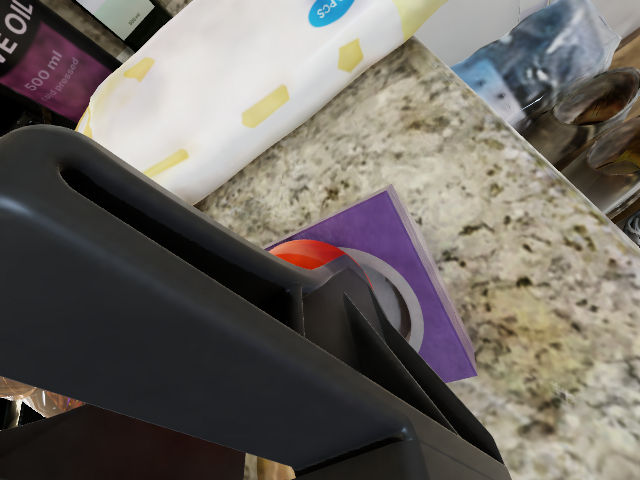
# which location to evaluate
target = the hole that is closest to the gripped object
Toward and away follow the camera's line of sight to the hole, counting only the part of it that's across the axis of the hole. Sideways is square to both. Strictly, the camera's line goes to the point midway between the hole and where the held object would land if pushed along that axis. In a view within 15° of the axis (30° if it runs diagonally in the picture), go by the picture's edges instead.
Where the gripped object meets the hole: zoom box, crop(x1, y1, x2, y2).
crop(190, 80, 500, 390)
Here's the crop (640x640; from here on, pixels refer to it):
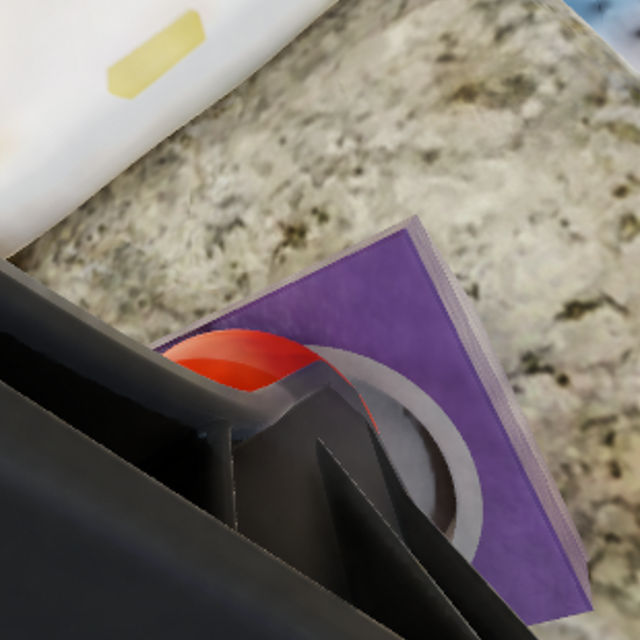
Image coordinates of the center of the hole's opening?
(316,497)
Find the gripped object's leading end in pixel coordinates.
(247,462)
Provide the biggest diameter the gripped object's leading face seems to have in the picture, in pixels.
275 px
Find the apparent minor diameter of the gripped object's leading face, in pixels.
243 px
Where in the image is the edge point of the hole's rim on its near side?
(383,391)
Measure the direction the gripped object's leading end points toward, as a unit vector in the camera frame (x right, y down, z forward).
[0.26, -0.23, 0.94]
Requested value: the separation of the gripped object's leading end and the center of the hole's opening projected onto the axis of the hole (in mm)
4.9 mm
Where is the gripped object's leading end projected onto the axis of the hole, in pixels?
(310,509)
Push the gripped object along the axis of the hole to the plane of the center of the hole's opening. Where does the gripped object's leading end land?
(255,452)
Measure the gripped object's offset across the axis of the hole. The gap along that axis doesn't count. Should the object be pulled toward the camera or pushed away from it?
pushed
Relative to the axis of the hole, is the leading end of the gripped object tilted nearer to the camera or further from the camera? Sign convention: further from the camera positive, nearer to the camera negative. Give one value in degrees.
4
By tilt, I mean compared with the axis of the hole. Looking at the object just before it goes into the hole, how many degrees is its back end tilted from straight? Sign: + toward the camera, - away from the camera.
+4°
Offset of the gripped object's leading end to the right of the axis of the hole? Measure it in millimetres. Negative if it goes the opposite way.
-16.1
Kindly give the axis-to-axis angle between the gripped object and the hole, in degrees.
4 deg
